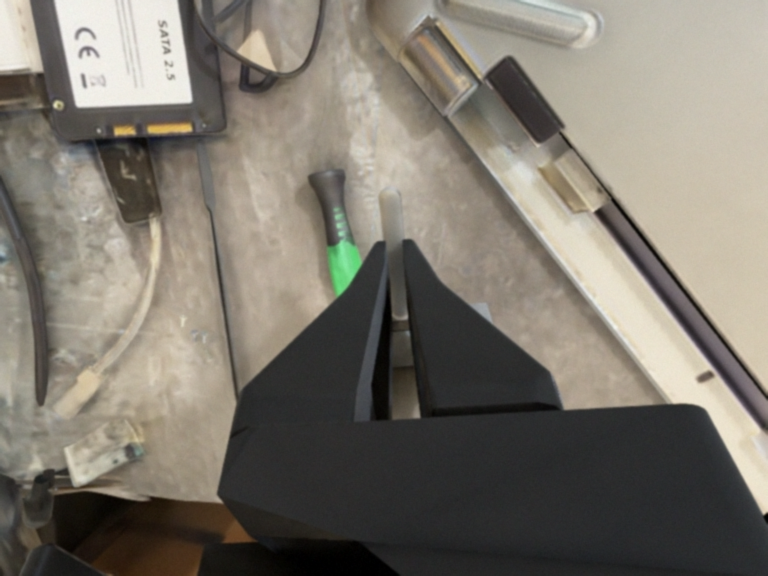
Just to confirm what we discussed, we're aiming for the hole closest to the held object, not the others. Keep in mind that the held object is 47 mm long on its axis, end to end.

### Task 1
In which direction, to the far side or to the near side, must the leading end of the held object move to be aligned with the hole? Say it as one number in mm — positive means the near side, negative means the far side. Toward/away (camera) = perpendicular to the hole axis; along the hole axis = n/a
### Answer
2.2
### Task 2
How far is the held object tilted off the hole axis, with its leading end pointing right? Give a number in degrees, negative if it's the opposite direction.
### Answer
-1
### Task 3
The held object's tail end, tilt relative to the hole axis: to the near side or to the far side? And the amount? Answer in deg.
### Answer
near side, 1 degree
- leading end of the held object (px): x=401, y=320
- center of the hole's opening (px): x=402, y=325
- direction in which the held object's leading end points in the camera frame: [0.09, 0.81, 0.58]
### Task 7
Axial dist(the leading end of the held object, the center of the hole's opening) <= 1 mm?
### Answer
yes
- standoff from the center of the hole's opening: 0.5 mm
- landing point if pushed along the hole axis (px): x=401, y=321
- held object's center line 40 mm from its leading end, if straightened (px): x=388, y=210
